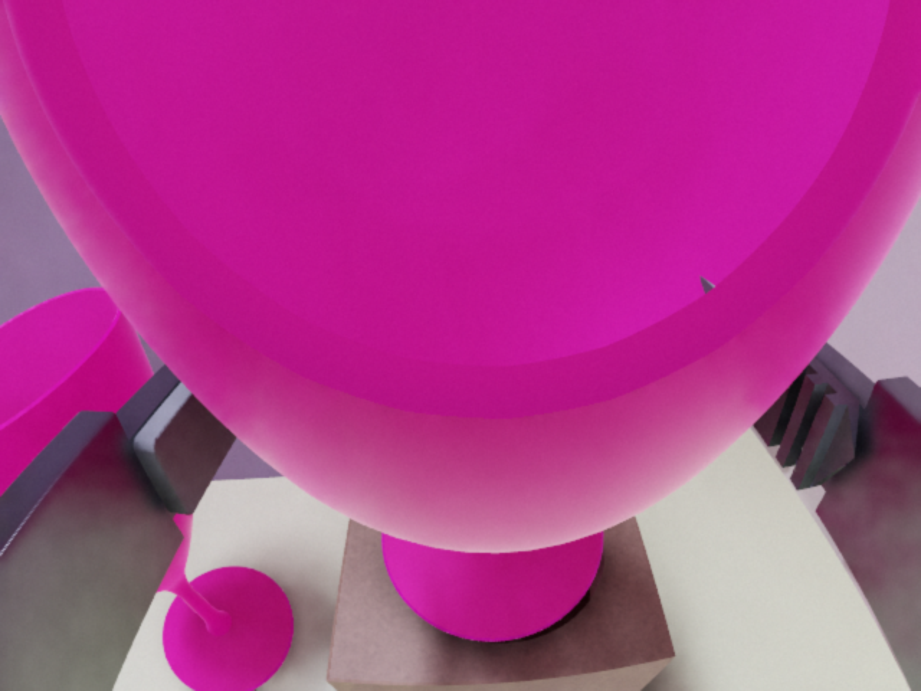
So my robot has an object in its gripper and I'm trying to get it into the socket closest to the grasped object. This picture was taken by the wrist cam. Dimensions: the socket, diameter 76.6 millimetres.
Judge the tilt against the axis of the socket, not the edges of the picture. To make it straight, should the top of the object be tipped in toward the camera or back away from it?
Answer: It should be tipped 15 degrees back away from the camera.
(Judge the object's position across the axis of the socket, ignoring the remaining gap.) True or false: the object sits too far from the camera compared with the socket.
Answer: False
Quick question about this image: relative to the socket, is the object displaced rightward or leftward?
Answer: It's displaced leftward.
